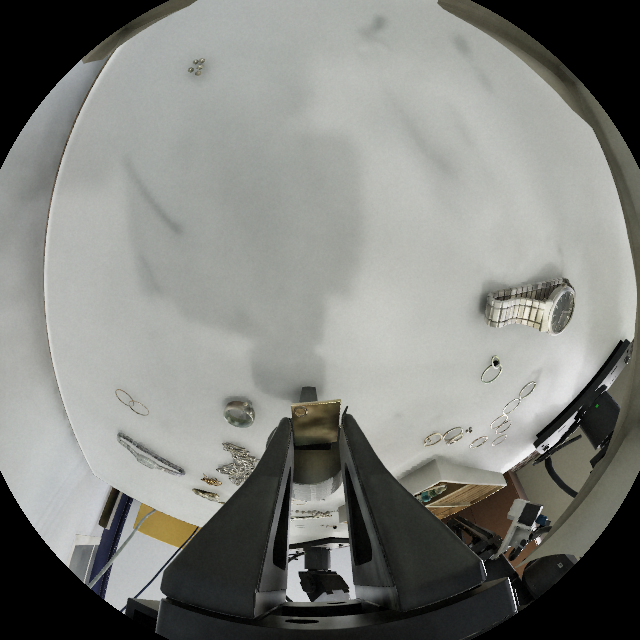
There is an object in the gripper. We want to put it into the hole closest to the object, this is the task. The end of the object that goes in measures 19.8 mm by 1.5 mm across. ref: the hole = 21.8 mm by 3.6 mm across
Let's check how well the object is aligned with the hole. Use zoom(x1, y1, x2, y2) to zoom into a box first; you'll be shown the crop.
zoom(250, 350, 370, 470)
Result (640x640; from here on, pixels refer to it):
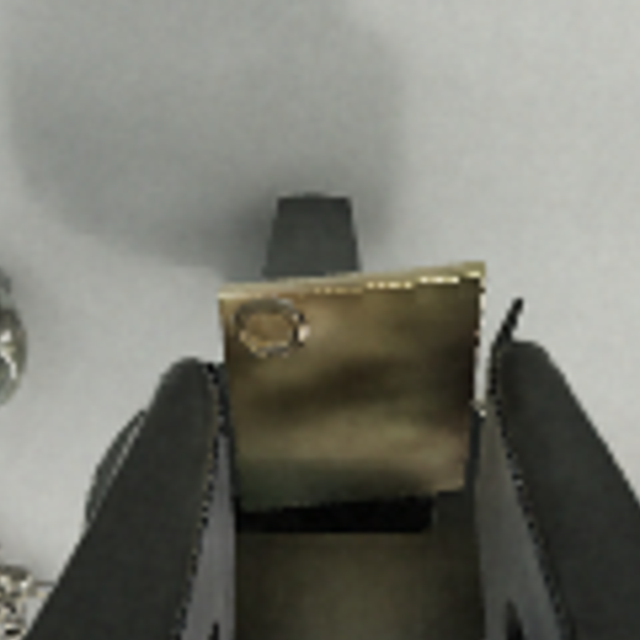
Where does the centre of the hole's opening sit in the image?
(307, 516)
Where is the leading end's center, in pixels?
(354, 497)
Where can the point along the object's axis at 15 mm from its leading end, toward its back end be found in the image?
(344, 400)
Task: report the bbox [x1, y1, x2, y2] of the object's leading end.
[245, 476, 463, 516]
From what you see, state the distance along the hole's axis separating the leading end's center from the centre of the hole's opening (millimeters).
1.6
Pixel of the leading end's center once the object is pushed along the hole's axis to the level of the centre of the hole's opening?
(354, 507)
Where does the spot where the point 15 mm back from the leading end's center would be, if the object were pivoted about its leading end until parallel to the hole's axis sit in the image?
(355, 397)
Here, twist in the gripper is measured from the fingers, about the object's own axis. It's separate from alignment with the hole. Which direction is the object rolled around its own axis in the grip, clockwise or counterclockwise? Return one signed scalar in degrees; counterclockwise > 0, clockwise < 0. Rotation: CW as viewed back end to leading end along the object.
6
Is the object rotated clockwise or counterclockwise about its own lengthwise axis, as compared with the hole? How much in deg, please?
6 deg counterclockwise
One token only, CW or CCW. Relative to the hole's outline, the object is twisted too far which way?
CCW
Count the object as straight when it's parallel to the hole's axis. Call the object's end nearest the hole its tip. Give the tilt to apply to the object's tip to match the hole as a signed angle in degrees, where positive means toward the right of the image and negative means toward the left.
-3°
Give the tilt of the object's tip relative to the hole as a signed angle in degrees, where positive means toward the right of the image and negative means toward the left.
+3°
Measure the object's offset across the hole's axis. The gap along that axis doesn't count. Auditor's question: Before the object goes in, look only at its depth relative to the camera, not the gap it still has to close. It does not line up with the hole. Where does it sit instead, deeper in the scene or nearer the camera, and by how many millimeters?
Deeper in the scene, 0.9 mm
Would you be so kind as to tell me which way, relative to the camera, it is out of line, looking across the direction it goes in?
Away from the camera
